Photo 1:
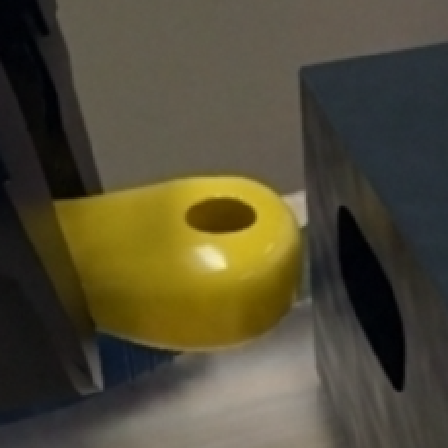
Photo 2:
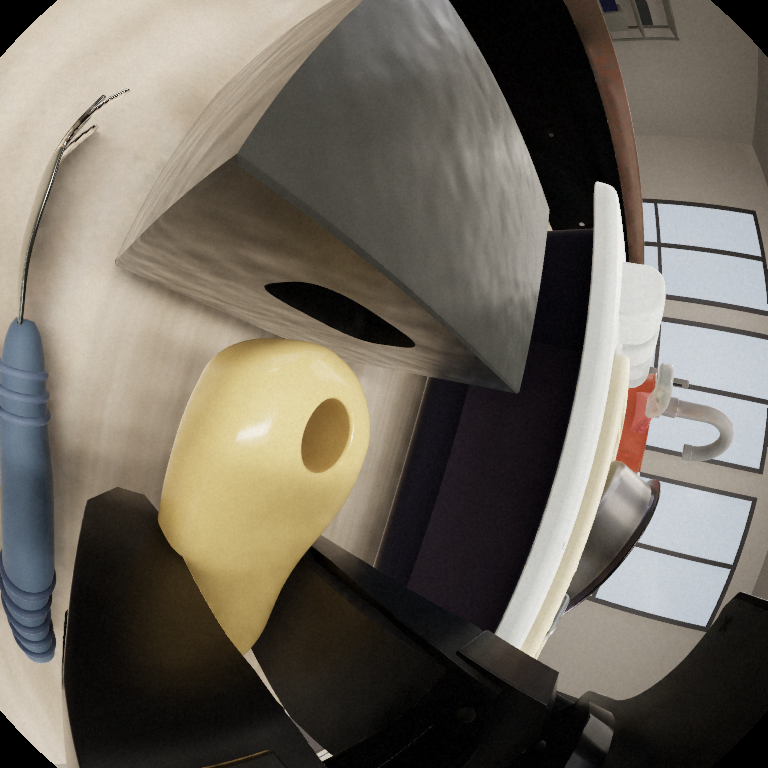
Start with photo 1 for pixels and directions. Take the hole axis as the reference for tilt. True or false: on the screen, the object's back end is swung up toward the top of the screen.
True
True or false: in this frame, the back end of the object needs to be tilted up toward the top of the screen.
False
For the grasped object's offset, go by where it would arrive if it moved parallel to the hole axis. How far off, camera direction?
3.1 mm too far from the camera.
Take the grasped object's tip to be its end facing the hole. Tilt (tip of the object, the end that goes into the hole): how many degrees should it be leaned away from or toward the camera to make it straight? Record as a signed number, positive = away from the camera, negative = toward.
5°
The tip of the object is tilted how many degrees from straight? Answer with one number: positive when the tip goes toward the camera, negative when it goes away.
+5°
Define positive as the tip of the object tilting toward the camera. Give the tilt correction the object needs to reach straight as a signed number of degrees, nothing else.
-5
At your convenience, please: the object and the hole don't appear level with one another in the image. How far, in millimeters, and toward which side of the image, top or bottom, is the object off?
Toward the top, 7.6 mm
